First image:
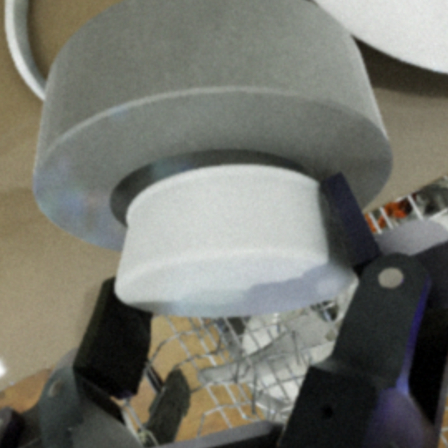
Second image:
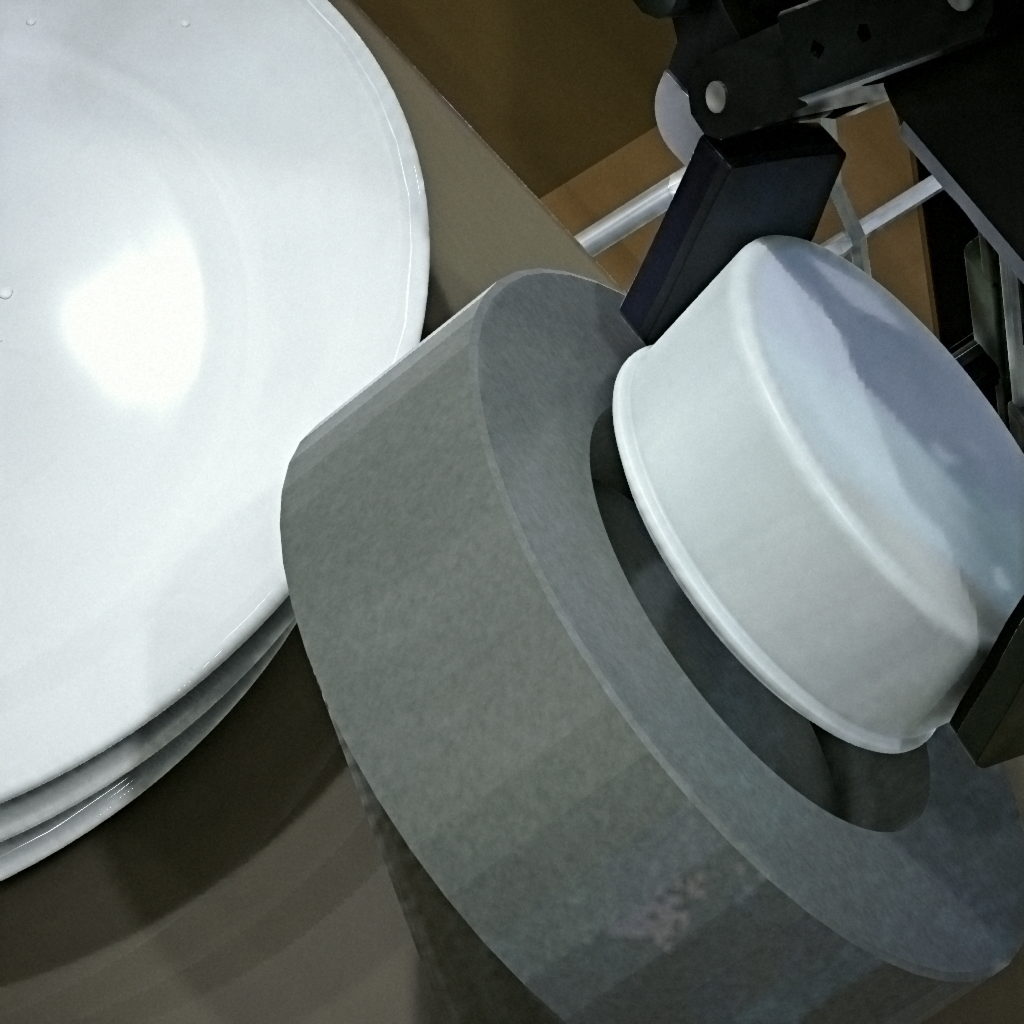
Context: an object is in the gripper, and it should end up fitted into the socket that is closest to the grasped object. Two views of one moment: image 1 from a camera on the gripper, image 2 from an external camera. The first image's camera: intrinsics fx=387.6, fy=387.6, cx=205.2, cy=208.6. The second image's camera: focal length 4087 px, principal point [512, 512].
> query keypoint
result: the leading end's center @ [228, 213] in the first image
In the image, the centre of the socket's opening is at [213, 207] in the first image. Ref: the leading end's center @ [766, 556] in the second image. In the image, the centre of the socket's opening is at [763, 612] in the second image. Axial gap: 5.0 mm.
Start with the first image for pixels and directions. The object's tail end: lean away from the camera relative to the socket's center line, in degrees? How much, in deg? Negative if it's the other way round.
-1
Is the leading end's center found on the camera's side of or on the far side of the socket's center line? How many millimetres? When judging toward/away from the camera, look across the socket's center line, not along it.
camera's side, 3.9 mm
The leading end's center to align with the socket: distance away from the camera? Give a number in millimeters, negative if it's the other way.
3.9
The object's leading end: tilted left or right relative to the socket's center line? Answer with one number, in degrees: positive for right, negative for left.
1
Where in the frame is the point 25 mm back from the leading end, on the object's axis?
[233, 284]
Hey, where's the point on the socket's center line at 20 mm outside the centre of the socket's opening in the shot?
[218, 259]
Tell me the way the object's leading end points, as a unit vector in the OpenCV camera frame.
[-0.04, -0.89, 0.45]
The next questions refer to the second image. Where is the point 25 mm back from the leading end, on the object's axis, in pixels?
[899, 458]
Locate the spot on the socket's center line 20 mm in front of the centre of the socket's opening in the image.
[871, 534]
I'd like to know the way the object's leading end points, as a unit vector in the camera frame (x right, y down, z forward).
[-0.72, 0.55, 0.43]
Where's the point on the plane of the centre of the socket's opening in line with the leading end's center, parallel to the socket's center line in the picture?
[740, 575]
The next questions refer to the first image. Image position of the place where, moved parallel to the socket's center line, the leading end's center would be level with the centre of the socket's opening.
[226, 201]
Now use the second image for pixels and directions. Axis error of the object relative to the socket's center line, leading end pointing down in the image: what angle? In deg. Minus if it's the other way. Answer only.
0
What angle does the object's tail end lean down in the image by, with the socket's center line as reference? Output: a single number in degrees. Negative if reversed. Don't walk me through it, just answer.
0
